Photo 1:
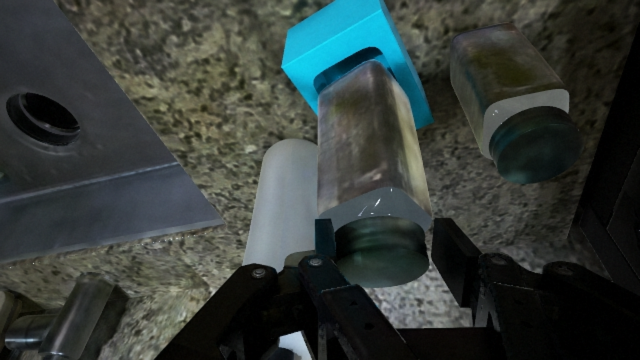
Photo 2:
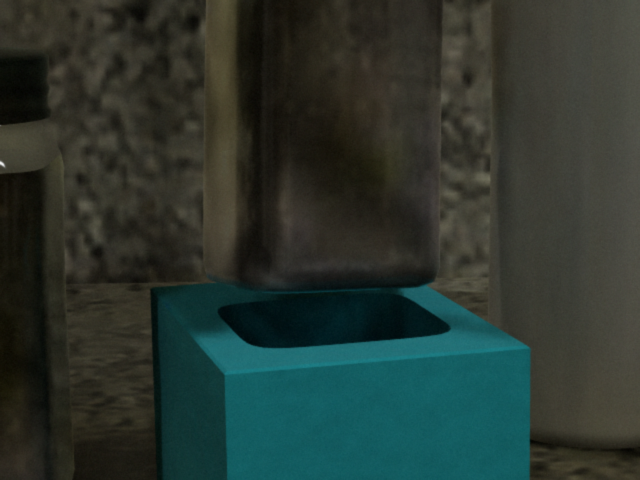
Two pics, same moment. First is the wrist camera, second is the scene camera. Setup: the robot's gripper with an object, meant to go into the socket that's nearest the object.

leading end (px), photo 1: [363, 96]
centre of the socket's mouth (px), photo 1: [358, 90]
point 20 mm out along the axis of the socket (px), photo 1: [360, 107]
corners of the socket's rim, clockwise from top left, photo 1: [307, 79], [376, 40], [407, 100], [343, 130]
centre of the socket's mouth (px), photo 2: [330, 318]
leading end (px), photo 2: [319, 284]
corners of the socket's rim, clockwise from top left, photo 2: [208, 305], [397, 290], [464, 333], [253, 351]
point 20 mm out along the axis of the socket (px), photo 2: [329, 235]
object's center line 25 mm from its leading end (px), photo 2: [318, 177]
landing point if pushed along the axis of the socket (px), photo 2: [319, 318]
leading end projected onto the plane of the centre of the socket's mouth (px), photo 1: [362, 89]

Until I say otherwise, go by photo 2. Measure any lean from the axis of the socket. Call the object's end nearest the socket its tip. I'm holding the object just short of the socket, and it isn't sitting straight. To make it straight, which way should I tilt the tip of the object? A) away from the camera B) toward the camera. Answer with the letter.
A

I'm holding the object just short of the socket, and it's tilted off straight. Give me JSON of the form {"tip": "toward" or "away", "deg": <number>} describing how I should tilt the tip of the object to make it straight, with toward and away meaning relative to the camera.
{"tip": "away", "deg": 7}

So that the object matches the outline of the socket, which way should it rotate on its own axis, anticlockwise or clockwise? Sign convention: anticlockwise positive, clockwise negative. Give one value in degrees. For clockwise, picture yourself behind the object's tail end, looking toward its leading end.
-8

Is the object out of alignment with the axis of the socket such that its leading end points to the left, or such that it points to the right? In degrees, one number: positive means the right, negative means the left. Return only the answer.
0

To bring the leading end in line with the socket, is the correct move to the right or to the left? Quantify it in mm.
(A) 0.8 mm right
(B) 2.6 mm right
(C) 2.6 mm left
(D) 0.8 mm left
B

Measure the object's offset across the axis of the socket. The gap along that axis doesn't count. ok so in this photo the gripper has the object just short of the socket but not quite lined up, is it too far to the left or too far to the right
too far to the left
